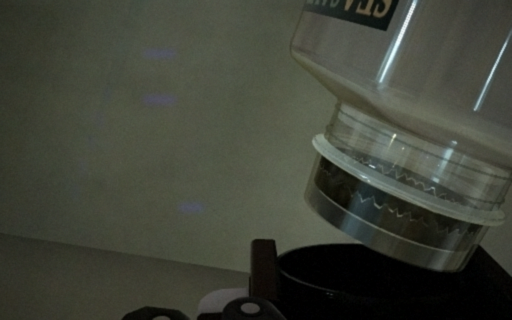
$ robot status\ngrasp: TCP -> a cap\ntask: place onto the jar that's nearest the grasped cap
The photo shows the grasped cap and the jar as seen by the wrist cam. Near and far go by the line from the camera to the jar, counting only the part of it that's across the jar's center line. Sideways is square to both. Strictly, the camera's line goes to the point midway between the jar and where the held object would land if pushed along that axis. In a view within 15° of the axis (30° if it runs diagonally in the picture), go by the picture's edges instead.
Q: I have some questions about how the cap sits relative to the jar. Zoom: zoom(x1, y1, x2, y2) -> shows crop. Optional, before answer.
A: zoom(202, 10, 512, 320)
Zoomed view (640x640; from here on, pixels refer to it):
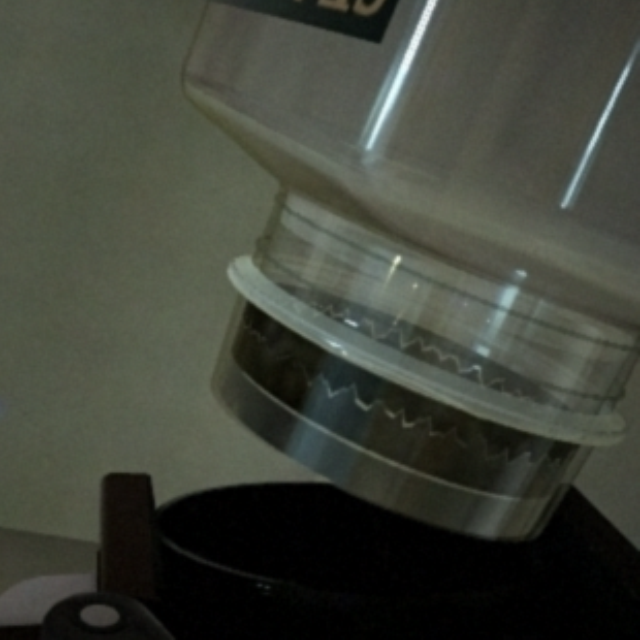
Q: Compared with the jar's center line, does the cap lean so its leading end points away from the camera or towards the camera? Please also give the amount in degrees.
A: 3° away
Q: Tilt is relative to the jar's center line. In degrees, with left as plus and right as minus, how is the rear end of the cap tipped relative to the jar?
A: -21°
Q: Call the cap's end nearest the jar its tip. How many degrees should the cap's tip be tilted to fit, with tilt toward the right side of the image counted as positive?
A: 21°
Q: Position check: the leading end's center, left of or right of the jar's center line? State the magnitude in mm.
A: 1.6 mm right
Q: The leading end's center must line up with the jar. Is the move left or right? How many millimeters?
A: 1.6 mm left
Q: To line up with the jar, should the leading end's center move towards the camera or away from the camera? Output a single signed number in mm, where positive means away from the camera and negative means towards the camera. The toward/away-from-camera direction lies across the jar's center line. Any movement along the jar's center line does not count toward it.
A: +6.9
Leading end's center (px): [349, 529]
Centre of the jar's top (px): [373, 446]
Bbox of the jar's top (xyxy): [210, 368, 542, 543]
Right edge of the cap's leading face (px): [566, 553]
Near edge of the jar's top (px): [349, 495]
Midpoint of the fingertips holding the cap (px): [332, 529]
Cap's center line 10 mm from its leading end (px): [345, 601]
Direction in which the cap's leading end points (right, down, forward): [0.03, -1.00, -0.09]
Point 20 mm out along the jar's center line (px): [317, 569]
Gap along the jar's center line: 10.0 mm
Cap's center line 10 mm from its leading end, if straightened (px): [320, 592]
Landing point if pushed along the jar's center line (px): [378, 464]
